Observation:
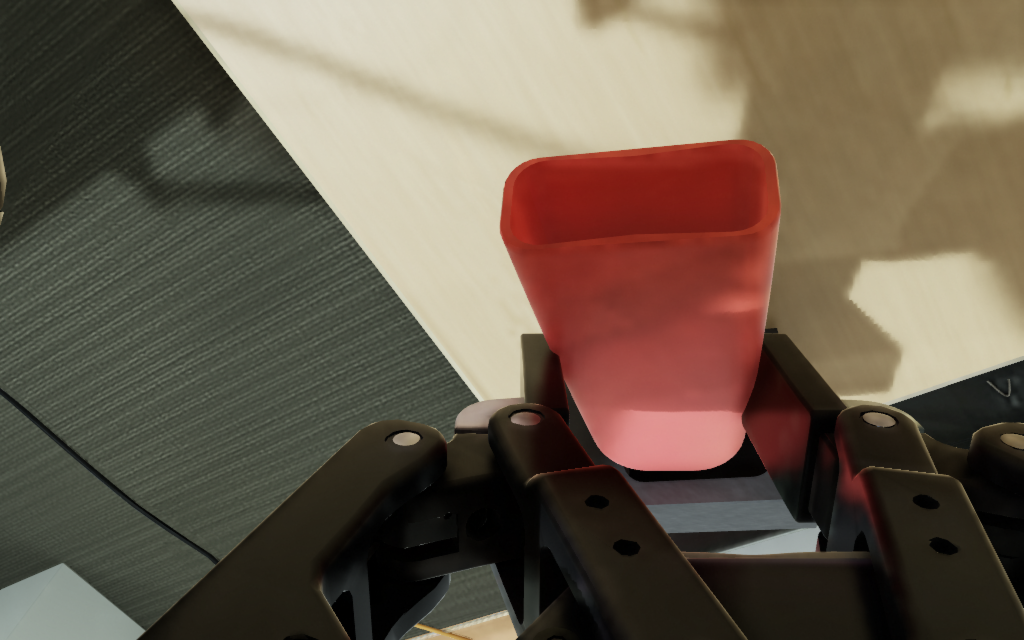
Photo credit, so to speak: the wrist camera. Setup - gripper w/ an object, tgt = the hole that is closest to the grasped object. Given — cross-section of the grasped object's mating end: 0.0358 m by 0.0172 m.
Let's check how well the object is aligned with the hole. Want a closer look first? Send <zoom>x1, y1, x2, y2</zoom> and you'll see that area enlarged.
<zoom>410, 80, 930, 600</zoom>
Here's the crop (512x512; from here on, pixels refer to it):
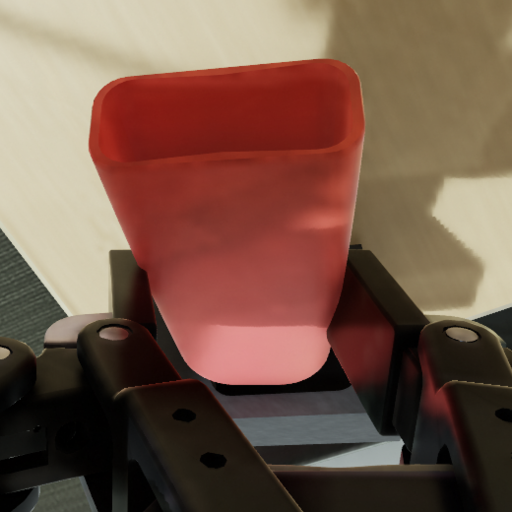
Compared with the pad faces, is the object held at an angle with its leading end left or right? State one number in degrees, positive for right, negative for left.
13.3
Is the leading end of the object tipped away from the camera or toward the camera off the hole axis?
Away
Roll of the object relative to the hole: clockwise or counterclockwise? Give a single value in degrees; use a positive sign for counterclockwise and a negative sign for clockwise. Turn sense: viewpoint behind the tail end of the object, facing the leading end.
-2.5
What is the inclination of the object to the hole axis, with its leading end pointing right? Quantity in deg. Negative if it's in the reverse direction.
-0.9
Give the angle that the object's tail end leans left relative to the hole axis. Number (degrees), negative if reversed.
-0.9
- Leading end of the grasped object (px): [257, 360]
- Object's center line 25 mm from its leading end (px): [251, 321]
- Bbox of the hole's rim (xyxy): [208, 322, 357, 395]
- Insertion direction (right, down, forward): [0.24, 0.55, 0.80]
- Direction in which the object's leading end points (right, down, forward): [0.22, 0.50, 0.84]
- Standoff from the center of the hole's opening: 0.12 cm
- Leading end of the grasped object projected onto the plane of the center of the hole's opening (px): [257, 362]
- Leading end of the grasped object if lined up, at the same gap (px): [280, 356]
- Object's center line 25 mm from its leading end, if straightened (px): [248, 316]
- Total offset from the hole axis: 0.62 cm
